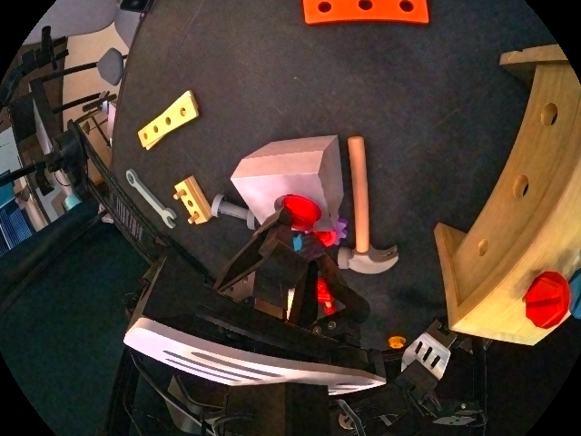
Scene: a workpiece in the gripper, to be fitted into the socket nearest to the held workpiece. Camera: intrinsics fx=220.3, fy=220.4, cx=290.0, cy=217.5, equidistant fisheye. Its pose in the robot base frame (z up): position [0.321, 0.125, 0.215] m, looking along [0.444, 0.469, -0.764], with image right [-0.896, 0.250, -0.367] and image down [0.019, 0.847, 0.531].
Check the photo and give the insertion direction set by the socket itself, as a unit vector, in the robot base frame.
[0.01, -0.36, -0.93]

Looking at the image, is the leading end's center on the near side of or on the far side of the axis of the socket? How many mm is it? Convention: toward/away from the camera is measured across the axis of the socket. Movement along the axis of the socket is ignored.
near side, 6 mm

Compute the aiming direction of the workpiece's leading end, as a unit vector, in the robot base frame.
[-0.09, -0.39, -0.92]

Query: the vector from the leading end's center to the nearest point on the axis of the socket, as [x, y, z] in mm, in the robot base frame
[6.3, 3.3, -1.2]

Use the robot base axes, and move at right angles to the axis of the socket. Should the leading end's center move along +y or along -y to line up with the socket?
+y

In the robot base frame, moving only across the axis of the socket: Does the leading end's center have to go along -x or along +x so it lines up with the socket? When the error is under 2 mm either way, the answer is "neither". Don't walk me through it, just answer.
+x

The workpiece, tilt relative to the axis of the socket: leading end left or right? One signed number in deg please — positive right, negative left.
4

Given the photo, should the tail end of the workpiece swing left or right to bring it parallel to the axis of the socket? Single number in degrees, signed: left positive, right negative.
-4
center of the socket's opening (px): (296, 210)
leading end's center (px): (301, 209)
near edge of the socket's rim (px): (300, 196)
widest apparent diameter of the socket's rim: 46 px
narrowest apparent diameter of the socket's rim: 27 px
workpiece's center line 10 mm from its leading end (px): (297, 219)
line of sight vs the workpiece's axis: 58°
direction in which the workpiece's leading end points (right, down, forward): [0.32, -0.82, 0.48]
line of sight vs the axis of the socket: 54°
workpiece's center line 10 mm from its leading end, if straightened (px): (298, 218)
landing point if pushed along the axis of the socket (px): (301, 207)
